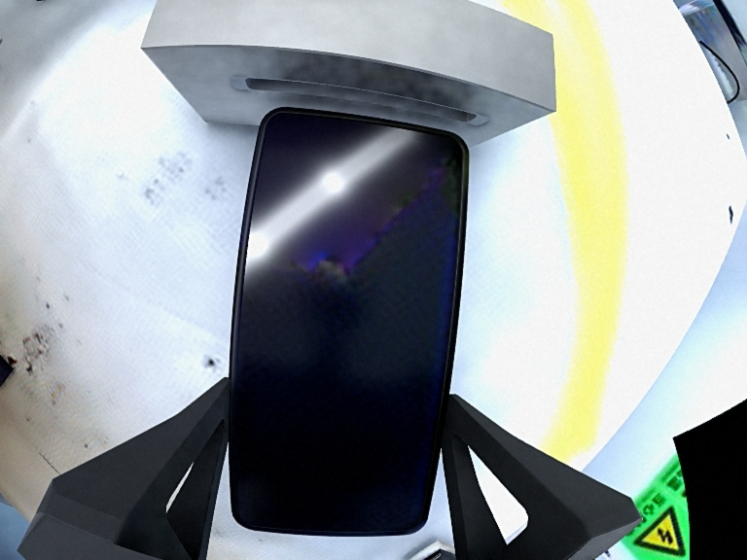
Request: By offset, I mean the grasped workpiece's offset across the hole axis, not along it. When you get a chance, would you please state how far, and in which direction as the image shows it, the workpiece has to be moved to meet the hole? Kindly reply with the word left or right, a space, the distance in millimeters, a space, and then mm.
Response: left 2.6 mm

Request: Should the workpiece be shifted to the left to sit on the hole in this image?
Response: Yes

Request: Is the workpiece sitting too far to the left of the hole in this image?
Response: No

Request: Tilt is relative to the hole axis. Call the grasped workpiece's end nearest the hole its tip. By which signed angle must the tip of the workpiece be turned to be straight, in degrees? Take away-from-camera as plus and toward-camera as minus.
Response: -8°

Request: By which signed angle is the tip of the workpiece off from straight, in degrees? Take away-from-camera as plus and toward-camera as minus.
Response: +8°

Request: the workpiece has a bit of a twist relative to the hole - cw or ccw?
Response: ccw

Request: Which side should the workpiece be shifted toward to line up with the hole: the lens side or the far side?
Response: the lens side

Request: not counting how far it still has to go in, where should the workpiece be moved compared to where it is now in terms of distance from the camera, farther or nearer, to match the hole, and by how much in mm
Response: nearer, 14.2 mm
